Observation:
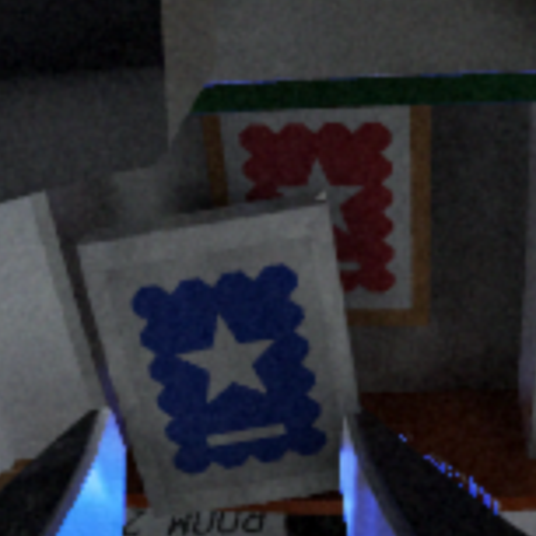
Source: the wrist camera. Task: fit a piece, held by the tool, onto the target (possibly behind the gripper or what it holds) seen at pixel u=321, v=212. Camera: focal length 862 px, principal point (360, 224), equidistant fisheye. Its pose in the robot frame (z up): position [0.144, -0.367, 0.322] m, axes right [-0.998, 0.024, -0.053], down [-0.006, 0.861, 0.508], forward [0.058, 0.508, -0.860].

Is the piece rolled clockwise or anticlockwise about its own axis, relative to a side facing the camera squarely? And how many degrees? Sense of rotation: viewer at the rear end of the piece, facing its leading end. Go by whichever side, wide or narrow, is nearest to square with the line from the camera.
12° anticlockwise

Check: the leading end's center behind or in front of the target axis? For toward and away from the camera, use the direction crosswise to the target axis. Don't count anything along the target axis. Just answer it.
Behind

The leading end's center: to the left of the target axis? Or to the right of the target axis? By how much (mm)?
8 mm left

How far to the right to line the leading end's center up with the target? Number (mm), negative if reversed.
8

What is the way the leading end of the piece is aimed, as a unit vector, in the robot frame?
[0.18, 0.22, -0.96]

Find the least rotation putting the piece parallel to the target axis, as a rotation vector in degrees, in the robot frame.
[-13, 11, 0]

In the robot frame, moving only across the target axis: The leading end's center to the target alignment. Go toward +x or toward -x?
-x

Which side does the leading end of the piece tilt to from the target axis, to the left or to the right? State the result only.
Left

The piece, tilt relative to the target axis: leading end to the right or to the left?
Left

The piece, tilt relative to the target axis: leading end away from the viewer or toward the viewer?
Away

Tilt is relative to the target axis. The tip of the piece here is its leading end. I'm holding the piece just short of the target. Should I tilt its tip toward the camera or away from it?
Toward the camera.

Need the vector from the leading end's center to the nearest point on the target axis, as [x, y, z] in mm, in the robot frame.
[-11.1, -11.9, 0.0]

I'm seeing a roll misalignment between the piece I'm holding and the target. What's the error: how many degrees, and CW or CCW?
6° CCW
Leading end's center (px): (232, 355)
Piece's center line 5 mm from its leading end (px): (232, 372)
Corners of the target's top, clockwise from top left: (198, 78), (434, 75), (429, 329), (229, 326)
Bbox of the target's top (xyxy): [198, 75, 434, 329]
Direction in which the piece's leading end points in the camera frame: [-0.13, -0.30, 0.95]

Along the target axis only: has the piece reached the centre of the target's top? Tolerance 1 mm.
No
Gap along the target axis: 18 mm
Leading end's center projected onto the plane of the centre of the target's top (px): (253, 280)
